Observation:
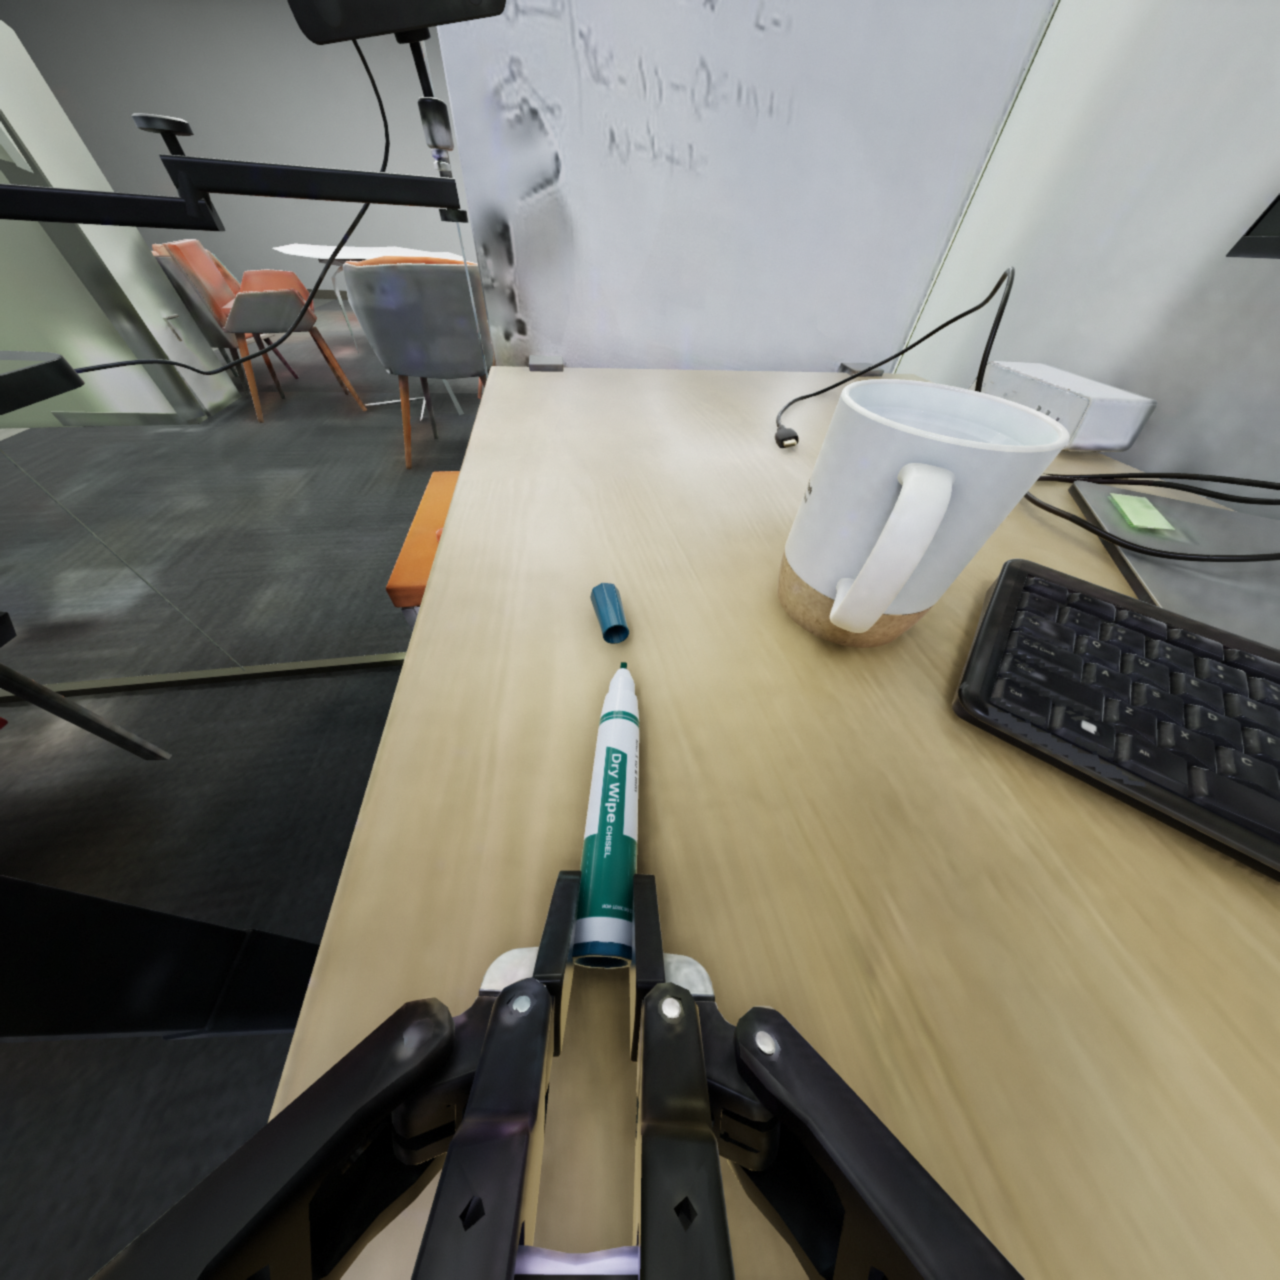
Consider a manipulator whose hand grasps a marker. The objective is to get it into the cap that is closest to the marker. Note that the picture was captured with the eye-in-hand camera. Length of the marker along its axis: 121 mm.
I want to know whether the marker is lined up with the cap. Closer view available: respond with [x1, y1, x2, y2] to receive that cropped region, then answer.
[540, 580, 660, 700]
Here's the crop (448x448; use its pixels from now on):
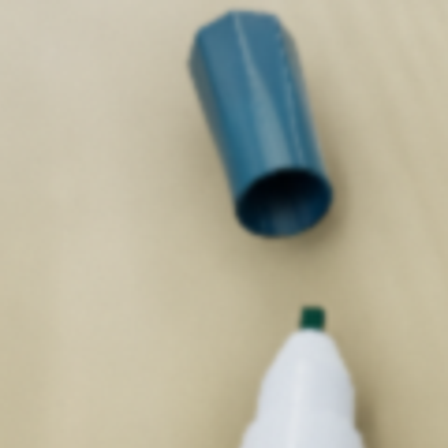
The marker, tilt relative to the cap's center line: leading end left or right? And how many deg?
14 degrees right
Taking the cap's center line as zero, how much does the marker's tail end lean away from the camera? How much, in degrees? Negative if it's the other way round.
-7
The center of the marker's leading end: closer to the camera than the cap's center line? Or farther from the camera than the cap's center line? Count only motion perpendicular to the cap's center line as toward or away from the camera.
farther
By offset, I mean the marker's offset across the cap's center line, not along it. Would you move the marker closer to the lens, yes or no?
Yes
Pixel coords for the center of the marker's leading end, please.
(313, 310)
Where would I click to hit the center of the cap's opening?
(284, 203)
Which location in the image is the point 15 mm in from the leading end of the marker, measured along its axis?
(307, 393)
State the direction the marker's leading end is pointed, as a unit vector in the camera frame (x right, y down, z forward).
[0.02, -0.67, 0.74]
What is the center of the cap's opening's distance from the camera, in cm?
21.2 cm
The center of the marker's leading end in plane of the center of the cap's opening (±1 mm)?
no
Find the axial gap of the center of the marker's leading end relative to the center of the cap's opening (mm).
17.7
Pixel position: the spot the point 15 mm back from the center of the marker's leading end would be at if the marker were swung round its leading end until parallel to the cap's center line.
(337, 396)
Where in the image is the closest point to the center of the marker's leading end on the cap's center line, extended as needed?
(310, 293)
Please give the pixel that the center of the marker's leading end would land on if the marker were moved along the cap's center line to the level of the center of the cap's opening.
(287, 220)
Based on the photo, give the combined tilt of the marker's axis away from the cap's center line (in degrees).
16
